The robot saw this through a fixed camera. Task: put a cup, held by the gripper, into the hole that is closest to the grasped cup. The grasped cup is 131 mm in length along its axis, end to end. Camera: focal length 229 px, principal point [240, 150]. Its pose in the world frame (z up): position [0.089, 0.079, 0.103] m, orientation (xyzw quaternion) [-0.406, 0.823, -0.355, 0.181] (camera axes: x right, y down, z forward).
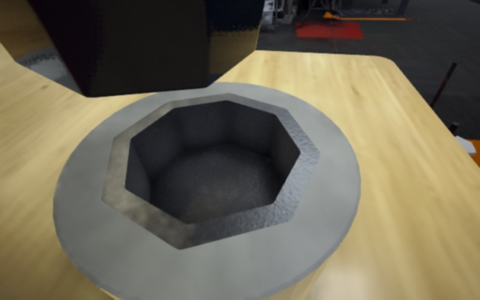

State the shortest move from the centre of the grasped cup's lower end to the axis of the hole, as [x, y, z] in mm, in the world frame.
[-6.2, -11.1, 0.0]
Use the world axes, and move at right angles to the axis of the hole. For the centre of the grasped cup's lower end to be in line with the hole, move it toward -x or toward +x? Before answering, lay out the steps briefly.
Move to the right ≈ 12.6 mm, along [-0.37, -0.93, 0.00]
Move further from the camera ≈ -1.6 mm, along [0.93, -0.37, 0.00]
x: 12.6 × -0.37 + -1.6 × 0.93 = -6.2 mm
=> -x
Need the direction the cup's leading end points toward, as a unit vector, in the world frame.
[0.10, 0.03, -0.99]
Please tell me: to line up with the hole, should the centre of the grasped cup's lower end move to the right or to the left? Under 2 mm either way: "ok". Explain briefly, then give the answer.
Leading end at [149, 39], hole at [212, 145]
Gap along the axis ≈ 38.2 mm
Pushed straight in, it lands at [178, 148]
Its miss has a component of 34.4 px to the left
Scale that way ≈ 2.73 px/mm
Offset = 34.4 / 2.73 = 12.6 mm
=> Right
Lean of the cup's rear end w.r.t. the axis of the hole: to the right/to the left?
Right
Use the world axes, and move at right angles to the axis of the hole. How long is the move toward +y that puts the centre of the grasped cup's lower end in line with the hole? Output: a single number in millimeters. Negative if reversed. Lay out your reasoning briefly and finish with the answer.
Move to the right ≈ 12.6 mm, along [-0.37, -0.93, 0.00]
Move further from the camera ≈ -1.6 mm, along [0.93, -0.37, 0.00]
y: 12.6 × -0.93 + -1.6 × -0.37 = -11.1 mm
=> -11.1
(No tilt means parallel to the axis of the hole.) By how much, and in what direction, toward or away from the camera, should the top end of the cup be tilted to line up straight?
5° away from the camera
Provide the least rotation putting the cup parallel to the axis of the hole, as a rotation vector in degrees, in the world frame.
[-1, 6, 0]
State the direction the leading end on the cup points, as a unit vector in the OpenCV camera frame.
[-0.07, 0.68, 0.73]
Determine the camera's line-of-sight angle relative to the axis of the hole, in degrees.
49
